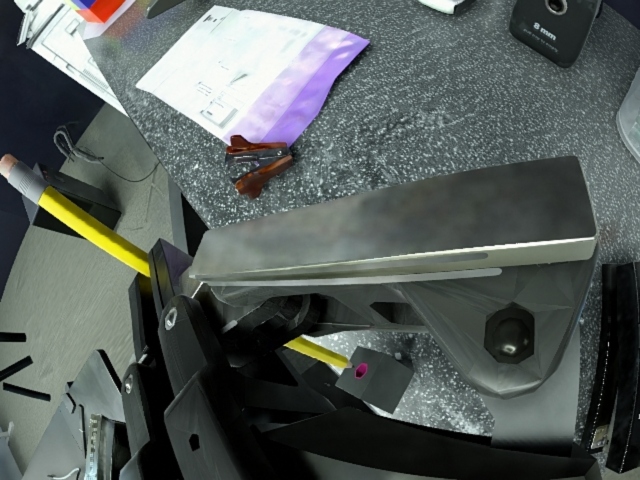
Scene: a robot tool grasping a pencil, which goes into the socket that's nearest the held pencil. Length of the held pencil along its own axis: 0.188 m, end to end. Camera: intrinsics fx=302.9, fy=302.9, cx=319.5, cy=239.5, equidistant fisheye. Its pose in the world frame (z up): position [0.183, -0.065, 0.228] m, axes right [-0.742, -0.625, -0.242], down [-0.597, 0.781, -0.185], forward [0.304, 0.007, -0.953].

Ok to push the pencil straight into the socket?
Not yet. Tilt the pencil's back end 5 degrees toward the top of the picture and 22 degrees to the far side, pivoting on its leading end. Then guide it straight in.
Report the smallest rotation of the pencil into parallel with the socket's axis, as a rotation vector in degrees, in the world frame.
[-1, 22, 1]
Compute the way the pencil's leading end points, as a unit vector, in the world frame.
[-0.59, 0.02, -0.81]
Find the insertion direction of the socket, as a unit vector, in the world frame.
[-0.85, 0.00, -0.53]
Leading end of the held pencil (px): (354, 367)
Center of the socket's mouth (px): (361, 370)
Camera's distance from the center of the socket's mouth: 18.4 cm
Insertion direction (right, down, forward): [0.76, 0.60, 0.25]
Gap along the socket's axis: 5 mm
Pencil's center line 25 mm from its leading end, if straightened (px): (321, 347)
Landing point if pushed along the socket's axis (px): (360, 370)
